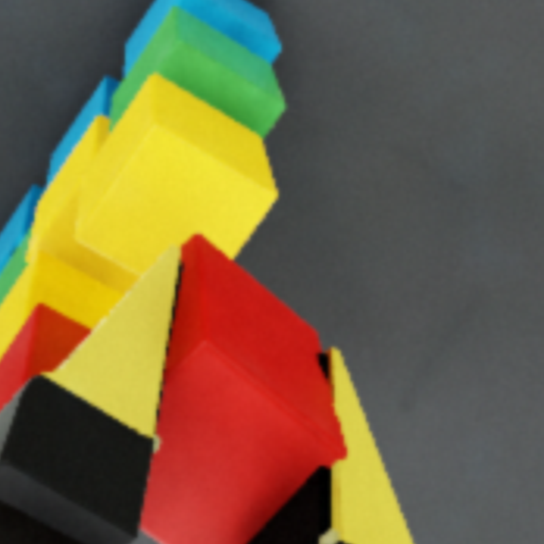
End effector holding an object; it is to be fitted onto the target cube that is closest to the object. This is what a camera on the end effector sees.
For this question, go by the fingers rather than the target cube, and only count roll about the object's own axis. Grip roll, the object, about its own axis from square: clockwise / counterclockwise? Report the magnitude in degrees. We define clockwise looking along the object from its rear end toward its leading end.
clockwise, 10°
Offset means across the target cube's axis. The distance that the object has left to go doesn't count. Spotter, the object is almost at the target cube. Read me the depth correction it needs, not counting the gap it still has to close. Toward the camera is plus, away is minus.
+7.8 mm
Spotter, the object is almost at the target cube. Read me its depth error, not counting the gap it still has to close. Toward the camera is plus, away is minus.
-7.8 mm
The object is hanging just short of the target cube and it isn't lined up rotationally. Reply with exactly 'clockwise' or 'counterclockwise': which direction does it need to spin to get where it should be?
counterclockwise
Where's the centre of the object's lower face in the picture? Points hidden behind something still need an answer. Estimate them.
(198, 336)
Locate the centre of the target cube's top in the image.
(176, 218)
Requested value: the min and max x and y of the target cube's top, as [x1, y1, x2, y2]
[70, 120, 281, 311]
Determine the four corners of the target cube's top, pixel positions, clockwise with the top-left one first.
(154, 120), (281, 196), (197, 311), (70, 241)
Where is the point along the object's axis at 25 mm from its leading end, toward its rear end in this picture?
(205, 441)
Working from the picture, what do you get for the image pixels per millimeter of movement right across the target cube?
5.0
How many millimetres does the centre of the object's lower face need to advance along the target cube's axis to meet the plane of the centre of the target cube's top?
28.2 mm
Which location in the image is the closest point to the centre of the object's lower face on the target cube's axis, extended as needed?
(181, 297)
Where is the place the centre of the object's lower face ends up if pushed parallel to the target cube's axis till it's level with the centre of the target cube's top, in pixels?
(190, 253)
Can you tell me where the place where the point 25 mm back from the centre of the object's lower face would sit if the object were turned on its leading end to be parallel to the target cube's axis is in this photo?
(207, 436)
